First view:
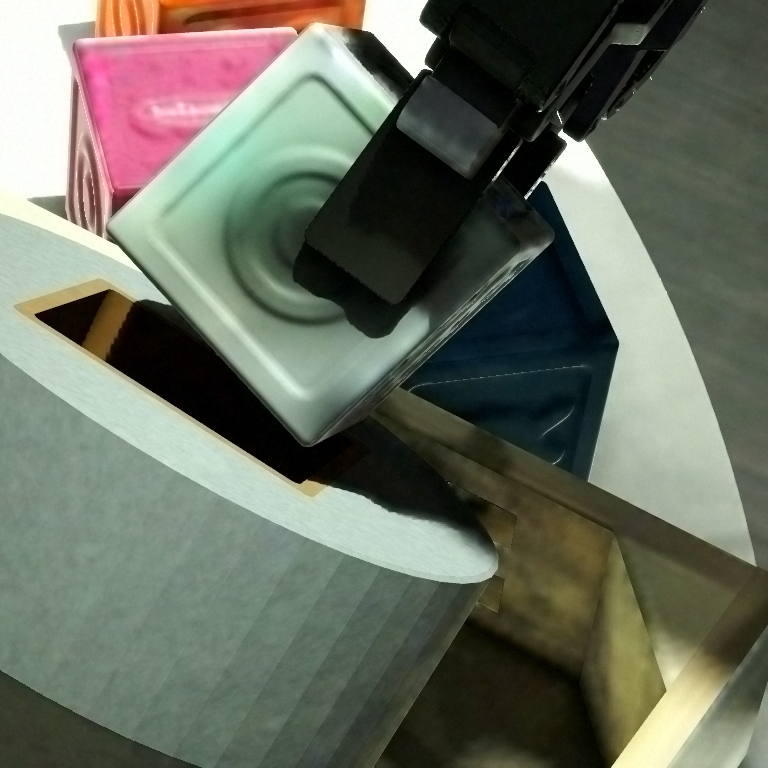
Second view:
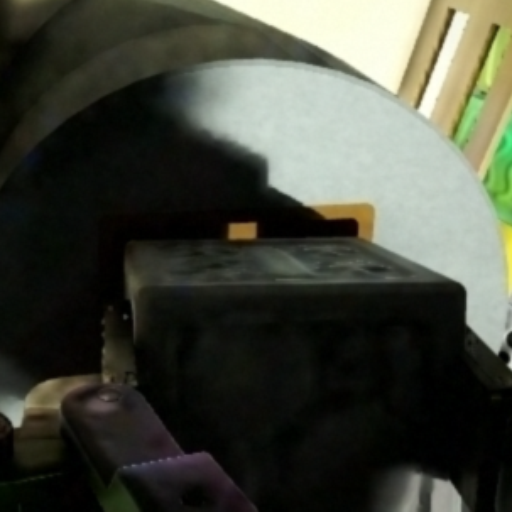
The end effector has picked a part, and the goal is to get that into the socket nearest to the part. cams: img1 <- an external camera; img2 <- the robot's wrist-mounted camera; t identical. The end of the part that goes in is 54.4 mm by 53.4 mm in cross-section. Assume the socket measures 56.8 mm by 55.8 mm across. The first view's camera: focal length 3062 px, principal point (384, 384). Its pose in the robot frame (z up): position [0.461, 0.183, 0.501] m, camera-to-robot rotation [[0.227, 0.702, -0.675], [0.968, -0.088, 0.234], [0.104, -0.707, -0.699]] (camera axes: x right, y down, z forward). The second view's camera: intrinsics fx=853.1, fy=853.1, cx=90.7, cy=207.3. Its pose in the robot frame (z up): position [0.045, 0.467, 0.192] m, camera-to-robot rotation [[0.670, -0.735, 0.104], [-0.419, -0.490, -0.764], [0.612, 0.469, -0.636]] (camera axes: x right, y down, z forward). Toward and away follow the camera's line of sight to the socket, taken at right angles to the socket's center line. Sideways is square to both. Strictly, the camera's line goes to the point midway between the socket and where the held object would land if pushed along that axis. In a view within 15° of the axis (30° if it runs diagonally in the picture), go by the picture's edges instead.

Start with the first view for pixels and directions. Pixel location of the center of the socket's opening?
(200, 381)
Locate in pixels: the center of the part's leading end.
(234, 330)
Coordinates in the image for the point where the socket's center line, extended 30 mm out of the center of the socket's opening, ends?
(281, 245)
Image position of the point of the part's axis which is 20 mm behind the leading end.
(311, 256)
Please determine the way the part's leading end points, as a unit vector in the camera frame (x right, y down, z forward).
[-0.72, 0.67, 0.18]
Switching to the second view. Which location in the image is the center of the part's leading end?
(244, 357)
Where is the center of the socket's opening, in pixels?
(233, 333)
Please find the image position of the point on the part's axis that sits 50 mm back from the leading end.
(295, 443)
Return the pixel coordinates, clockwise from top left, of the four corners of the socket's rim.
(112, 229), (359, 217), (342, 428), (119, 439)
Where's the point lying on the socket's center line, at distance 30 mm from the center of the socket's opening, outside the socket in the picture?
(259, 406)
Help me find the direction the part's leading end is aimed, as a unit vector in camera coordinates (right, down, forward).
[0.01, -0.11, 0.99]
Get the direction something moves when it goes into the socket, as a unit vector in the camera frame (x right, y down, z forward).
[-0.02, -0.36, 0.93]
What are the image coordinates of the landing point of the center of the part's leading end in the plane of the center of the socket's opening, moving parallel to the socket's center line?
(234, 331)
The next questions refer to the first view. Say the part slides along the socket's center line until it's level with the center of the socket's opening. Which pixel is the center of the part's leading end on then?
(202, 383)
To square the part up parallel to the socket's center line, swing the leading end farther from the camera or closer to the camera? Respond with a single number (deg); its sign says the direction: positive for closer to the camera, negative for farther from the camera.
1
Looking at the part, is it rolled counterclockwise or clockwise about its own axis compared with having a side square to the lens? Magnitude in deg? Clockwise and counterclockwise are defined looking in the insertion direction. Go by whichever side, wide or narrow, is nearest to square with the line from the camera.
Clockwise, 6°
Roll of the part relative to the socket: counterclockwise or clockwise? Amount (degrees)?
Clockwise, 1°
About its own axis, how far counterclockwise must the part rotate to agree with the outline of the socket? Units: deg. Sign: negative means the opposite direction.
1
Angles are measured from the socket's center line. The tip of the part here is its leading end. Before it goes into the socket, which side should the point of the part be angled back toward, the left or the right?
It should be angled back toward the right.
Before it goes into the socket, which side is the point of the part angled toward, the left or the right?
It's angled toward the left.
